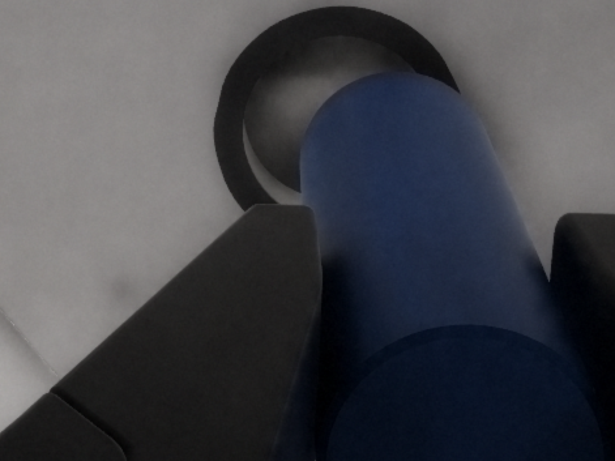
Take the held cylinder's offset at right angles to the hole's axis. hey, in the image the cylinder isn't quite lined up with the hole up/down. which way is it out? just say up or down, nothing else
down

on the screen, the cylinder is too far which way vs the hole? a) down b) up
a

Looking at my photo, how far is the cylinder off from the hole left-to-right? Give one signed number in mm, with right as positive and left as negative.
+4.5 mm

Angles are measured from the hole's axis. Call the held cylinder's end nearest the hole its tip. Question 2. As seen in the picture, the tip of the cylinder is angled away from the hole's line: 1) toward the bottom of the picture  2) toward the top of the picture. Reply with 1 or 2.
2

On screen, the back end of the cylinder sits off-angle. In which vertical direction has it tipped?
Down

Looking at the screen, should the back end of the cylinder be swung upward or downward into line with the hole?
upward
